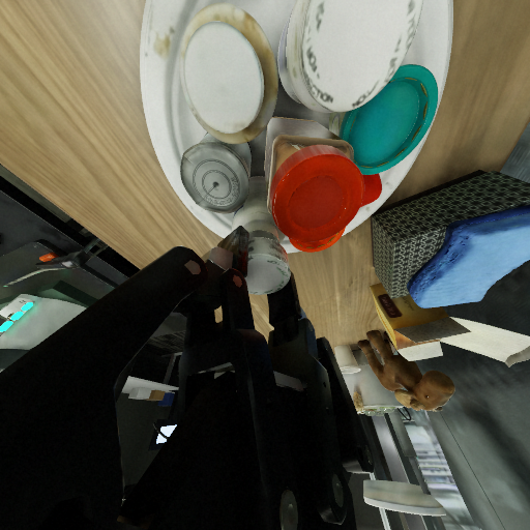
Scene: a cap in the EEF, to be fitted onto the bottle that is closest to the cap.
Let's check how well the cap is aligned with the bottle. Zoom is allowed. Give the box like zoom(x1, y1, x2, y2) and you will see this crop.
zoom(200, 180, 310, 290)
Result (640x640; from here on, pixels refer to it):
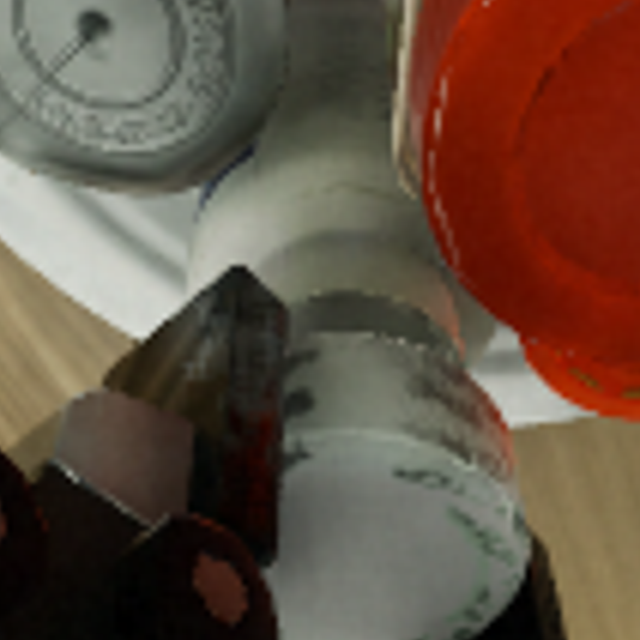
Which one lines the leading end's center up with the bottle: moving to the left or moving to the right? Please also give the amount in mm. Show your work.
Leading end at [347, 454], bottle at [347, 392]
Gap along the axis ≈ 14.4 mm
Pushed straight on, it lands at [347, 375]
Its miss has a component of 0.3 px to the right
Scale that way ≈ 7.8 px/mm
Offset = 0.3 / 7.8 = 0.0 mm
=> 0.0 mm
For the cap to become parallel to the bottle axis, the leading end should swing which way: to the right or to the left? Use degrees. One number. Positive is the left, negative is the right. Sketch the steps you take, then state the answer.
Leading end at [347, 454]
10 mm back along its center line: [347, 518]
If it were straight, that would be at [348, 517]
The difference has a component of 1.2 px to the left
At about 9.04 px/mm, that's 1.2 / 9.04 = 0.1 mm
Its back end leans asin(0.1 / 10) = 1° that way, so its leading end points to the right
=> 1
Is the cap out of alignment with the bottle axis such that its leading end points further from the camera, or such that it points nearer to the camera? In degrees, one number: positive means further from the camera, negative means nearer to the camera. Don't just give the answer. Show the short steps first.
Leading end at [347, 454]
10 mm back along its center line: [347, 518]
If it were straight, that would be at [348, 517]
The difference has a component of 1.3 px further from the camera
At about 6.1 px/mm, that's 1.3 / 6.1 = 0.2 mm
Its back end leans asin(0.2 / 10) = 1° that way, so its leading end points nearer to the camera
=> -1
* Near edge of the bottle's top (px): [347, 290]
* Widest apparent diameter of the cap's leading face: 325 px
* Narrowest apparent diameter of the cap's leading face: 230 px
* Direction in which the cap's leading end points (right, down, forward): [-0.01, -0.74, 0.68]
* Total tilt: 1°
